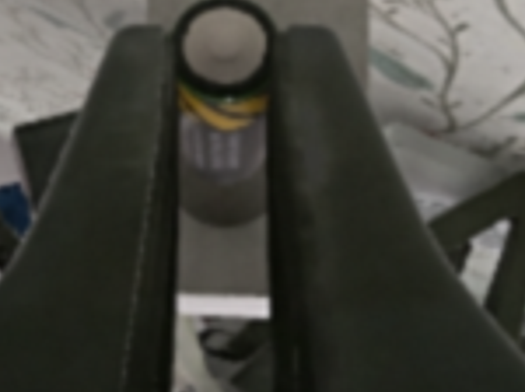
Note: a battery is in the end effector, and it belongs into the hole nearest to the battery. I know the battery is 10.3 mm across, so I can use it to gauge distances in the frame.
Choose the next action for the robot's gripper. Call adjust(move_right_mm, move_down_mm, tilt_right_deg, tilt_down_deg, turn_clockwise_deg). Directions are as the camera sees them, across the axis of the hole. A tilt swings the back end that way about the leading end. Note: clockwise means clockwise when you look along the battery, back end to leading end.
adjust(0.1, 1.6, 0, 1, 0)

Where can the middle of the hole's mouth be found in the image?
(226, 171)

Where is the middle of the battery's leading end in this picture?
(224, 146)

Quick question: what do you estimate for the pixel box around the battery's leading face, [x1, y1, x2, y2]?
[183, 107, 265, 185]

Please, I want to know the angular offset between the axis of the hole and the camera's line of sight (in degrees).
11

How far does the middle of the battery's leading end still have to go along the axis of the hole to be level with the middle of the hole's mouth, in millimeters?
Hard to tell when looking along the axis: probably 0 to 17 mm. A side view would help.

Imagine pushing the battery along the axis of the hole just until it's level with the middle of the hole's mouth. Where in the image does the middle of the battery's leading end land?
(224, 159)

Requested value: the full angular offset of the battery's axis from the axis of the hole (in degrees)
1
